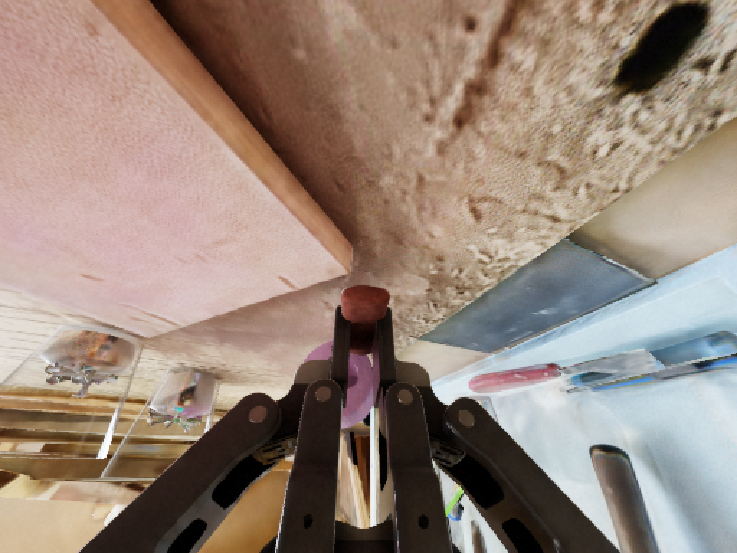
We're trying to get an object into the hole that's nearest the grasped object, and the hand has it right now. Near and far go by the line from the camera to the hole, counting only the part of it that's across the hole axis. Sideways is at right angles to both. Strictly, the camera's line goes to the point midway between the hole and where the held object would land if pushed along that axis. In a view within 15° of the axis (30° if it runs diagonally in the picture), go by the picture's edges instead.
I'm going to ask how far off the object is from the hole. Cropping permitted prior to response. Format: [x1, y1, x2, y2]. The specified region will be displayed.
[250, 250, 430, 430]
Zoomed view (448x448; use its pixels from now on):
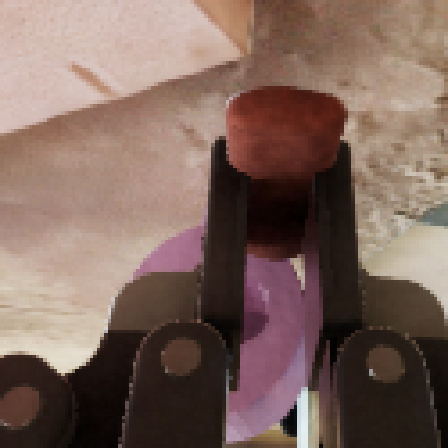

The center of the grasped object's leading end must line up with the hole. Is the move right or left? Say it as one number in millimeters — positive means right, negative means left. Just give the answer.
-17

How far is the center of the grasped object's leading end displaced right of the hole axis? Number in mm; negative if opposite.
17

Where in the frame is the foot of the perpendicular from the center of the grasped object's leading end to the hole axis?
(204, 301)

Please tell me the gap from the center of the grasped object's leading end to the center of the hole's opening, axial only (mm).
7 mm

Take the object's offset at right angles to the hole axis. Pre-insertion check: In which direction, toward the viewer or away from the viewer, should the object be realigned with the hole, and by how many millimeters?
Toward the viewer, 7 mm

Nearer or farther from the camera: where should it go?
nearer

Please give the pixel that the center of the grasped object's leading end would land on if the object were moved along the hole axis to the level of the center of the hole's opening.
(276, 249)

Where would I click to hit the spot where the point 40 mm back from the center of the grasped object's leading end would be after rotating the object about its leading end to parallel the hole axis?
(250, 135)

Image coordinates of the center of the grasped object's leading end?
(273, 236)

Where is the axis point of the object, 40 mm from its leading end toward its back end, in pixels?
(286, 107)

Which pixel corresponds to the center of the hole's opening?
(210, 312)

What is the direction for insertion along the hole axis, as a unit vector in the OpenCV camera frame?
[0.06, 0.60, 0.80]

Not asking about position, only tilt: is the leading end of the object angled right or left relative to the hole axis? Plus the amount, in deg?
Left, 10 degrees

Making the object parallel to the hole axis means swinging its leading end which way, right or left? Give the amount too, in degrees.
Right, 10 degrees

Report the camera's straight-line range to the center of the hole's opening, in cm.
14.4 cm

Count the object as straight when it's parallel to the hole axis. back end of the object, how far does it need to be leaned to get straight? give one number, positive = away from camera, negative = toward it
-4°

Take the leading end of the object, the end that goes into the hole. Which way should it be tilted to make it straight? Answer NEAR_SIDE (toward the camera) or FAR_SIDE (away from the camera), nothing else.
FAR_SIDE
